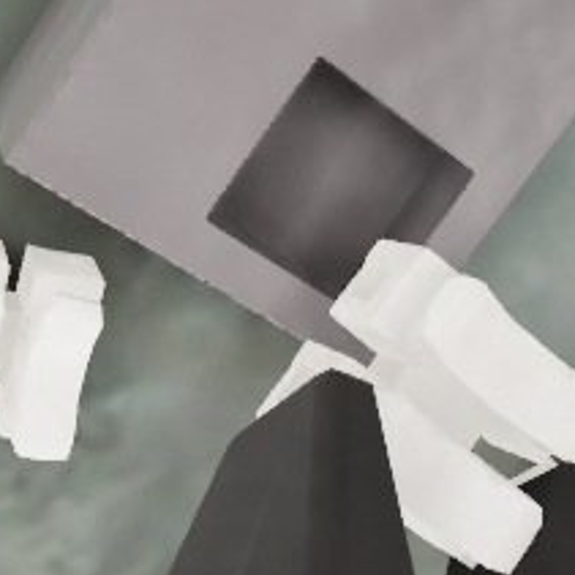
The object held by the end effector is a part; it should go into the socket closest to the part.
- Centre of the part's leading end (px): [402, 393]
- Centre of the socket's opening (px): [344, 195]
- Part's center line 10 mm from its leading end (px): [462, 419]
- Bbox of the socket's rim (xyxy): [203, 53, 476, 322]
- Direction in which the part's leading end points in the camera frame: [-0.41, -0.18, 0.89]
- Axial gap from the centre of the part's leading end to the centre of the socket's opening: 27.1 mm
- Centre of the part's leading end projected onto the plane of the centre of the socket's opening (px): [301, 272]
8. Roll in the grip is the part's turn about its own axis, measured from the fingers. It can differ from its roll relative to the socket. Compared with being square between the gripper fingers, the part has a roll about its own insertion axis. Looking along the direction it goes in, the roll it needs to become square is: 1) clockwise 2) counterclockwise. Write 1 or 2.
2
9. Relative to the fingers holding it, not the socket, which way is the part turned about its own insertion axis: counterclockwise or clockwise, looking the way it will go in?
Clockwise
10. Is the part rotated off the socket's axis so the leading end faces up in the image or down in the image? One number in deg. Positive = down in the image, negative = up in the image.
14.7
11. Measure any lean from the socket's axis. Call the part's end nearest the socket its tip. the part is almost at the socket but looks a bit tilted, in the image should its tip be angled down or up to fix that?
its tip should be angled up.
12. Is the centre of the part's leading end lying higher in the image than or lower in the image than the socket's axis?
Lower
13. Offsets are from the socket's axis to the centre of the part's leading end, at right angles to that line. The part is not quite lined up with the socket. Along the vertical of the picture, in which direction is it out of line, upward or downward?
Downward
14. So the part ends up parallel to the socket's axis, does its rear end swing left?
Yes
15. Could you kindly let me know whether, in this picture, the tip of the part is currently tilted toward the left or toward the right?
The tip is tilted toward the left.
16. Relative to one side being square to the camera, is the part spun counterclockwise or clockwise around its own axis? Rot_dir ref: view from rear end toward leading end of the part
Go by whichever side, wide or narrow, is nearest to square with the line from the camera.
Clockwise
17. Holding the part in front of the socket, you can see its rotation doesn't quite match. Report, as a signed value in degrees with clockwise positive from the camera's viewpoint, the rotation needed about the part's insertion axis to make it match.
-6.4 degrees
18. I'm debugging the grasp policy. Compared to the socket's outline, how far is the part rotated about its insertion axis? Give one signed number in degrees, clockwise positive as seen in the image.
6.4°
